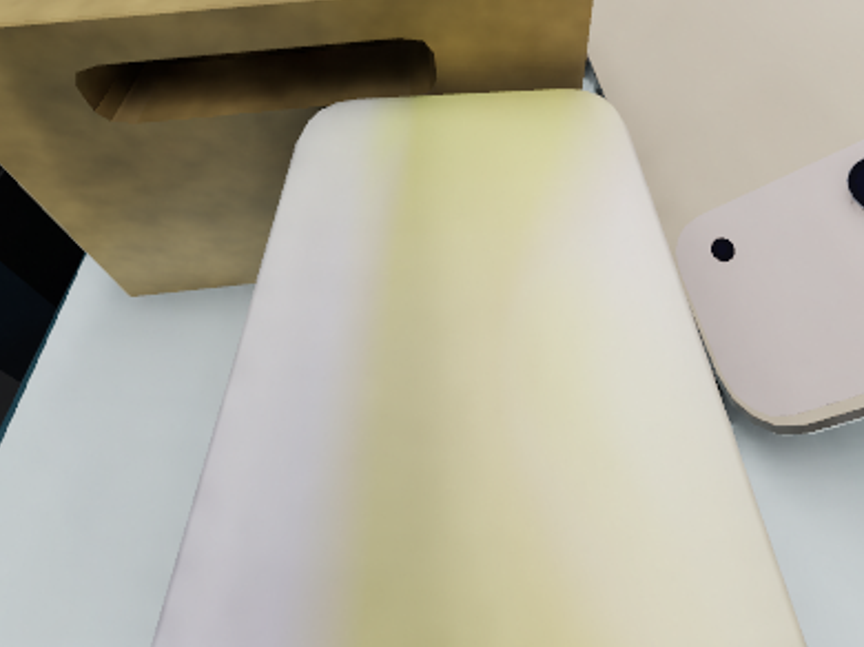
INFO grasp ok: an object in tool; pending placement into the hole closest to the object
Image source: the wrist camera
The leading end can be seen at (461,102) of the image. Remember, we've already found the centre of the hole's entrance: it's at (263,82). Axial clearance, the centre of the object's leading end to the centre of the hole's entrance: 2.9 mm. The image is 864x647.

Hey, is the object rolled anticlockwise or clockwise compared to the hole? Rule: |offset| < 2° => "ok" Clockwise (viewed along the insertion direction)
ok

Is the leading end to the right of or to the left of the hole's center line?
Right

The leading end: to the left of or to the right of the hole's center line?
Right

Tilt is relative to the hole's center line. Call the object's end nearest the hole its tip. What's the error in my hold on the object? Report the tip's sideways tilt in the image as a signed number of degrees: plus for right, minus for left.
3°

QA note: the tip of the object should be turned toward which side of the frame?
Left

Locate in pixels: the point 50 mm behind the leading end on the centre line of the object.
(470,461)

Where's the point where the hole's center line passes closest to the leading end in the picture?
(259,94)

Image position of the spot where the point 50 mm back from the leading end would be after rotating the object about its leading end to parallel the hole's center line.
(496,460)

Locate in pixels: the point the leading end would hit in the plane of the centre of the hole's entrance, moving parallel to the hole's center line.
(460,91)

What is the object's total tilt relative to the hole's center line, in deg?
3°
